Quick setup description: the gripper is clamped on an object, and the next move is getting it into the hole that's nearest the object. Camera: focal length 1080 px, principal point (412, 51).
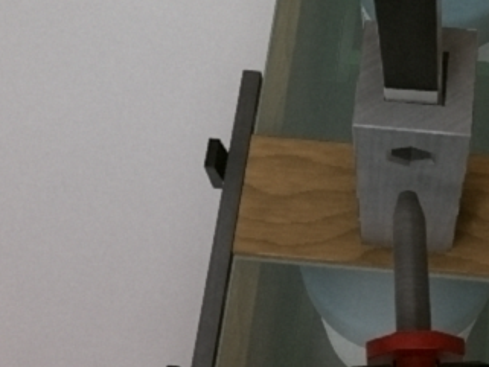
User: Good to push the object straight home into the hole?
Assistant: Not yet. Tilt the object's rear end 7.4° to the left and 4.4° further from the camera, pivoting on its leading end. Move the object 6.0 mm nearer to the camera. Then guide it straight in.
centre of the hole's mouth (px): (410, 156)
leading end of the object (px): (407, 193)
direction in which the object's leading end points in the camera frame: [-0.05, -0.86, 0.51]
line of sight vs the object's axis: 66.6°
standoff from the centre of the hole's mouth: 4.7 mm
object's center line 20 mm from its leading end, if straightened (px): (396, 305)
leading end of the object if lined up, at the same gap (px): (408, 181)
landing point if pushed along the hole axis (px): (409, 168)
